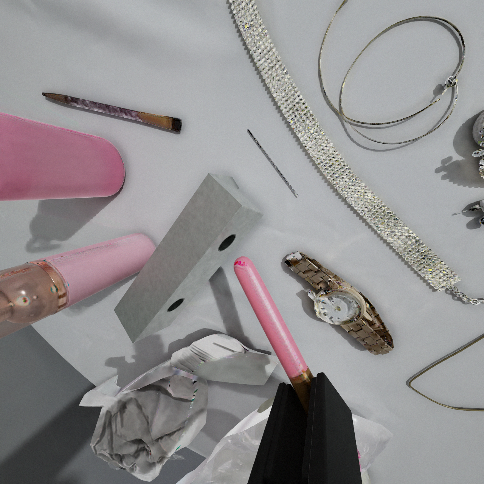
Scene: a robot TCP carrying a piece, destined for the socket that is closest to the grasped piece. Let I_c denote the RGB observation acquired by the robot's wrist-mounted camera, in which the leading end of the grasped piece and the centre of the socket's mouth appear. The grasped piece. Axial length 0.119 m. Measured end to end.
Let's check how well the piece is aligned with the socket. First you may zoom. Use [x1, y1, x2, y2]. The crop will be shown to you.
[190, 210, 320, 340]
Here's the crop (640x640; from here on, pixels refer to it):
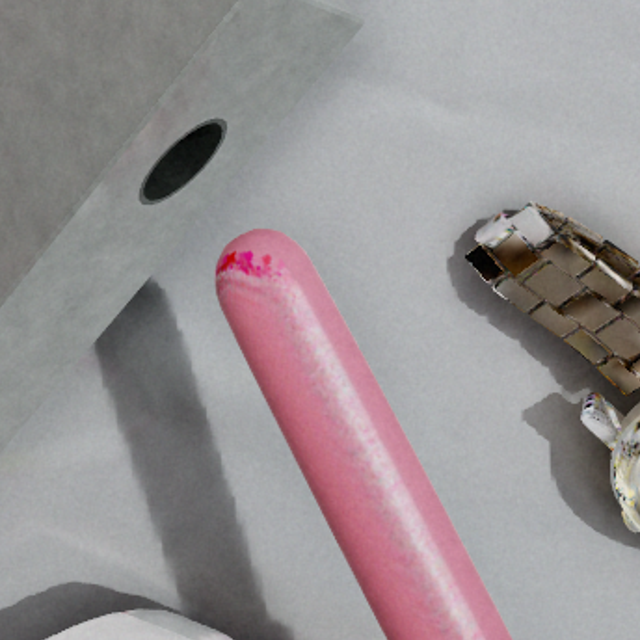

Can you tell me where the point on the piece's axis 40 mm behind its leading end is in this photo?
[398, 533]

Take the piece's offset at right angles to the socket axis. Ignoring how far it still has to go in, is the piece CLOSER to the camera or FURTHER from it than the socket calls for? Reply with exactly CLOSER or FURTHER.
CLOSER

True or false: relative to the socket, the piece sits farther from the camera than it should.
False

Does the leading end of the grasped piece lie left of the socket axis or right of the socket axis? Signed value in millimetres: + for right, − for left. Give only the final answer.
-0.9

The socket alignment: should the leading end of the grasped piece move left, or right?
right

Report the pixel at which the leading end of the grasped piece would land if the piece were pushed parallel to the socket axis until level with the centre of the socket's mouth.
[174, 163]

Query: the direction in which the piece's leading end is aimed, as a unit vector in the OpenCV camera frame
[-0.47, -0.85, 0.24]

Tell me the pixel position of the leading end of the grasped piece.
[239, 235]

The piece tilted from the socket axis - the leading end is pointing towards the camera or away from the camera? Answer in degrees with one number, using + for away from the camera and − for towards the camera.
-6

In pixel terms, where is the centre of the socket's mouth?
[183, 162]

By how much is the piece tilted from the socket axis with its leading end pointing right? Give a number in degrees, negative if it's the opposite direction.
14

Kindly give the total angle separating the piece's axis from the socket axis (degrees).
15 degrees
